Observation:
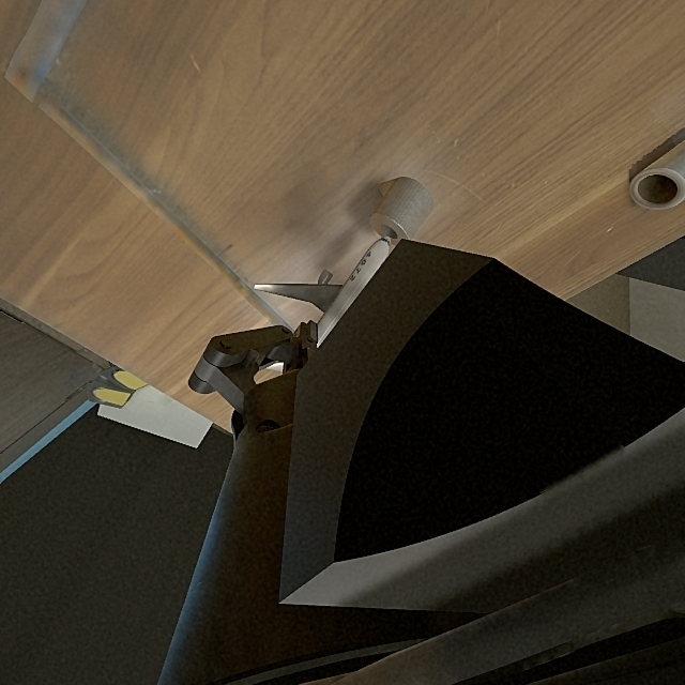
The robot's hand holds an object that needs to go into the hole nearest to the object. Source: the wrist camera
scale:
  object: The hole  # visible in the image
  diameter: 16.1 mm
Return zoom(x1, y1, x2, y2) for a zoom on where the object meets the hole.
zoom(330, 190, 440, 300)
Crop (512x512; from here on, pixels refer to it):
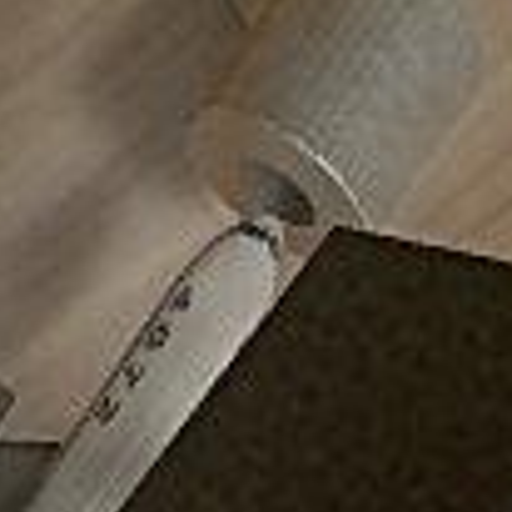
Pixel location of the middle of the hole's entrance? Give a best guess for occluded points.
(276, 193)
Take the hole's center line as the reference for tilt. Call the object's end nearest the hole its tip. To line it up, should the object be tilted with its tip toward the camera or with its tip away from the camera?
Tilt it 4° with its tip away from the camera.
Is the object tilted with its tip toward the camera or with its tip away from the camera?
It's tilted 4° with its tip toward the camera.
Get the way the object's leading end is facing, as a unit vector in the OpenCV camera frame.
[0.57, -0.80, -0.16]
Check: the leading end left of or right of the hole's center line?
right
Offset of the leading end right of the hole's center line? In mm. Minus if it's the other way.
1.9
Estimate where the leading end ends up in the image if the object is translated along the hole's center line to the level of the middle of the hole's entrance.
(284, 201)
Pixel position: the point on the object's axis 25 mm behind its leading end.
(188, 342)
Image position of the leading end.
(275, 215)
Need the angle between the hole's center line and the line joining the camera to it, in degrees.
68
